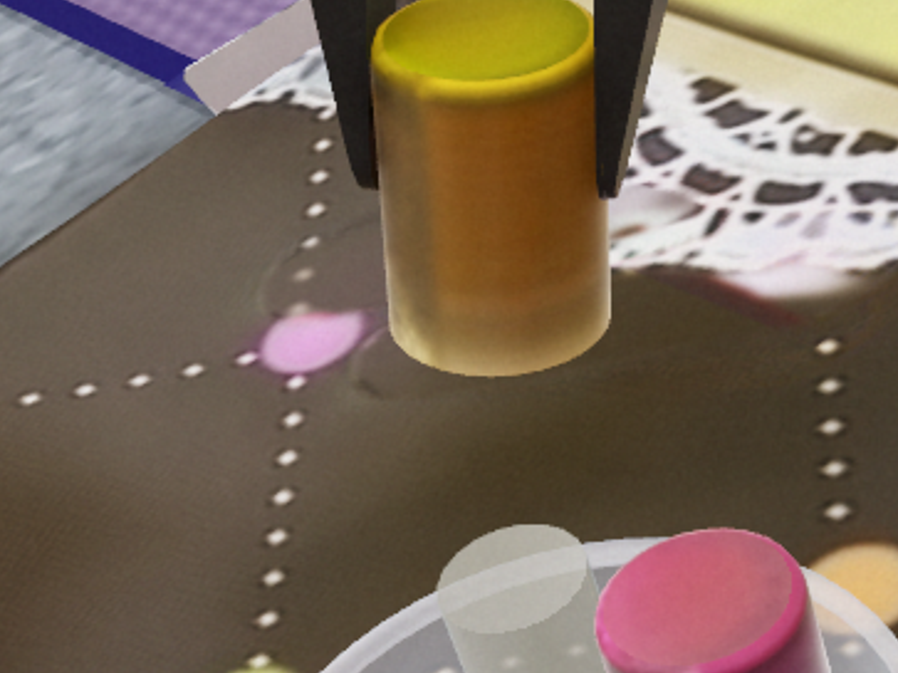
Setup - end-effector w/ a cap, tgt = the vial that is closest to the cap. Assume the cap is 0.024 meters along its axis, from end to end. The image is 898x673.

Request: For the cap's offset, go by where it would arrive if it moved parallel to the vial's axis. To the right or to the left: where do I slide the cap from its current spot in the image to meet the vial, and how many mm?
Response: To the left, 5.8 mm

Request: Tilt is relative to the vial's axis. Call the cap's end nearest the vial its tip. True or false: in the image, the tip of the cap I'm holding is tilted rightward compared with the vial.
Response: False

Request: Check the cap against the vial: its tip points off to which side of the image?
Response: Left

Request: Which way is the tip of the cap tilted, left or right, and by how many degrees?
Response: Left, 13 degrees

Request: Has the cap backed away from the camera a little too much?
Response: Yes

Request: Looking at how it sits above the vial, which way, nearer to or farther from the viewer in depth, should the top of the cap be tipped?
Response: Toward the viewer

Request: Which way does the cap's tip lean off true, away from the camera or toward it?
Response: Toward
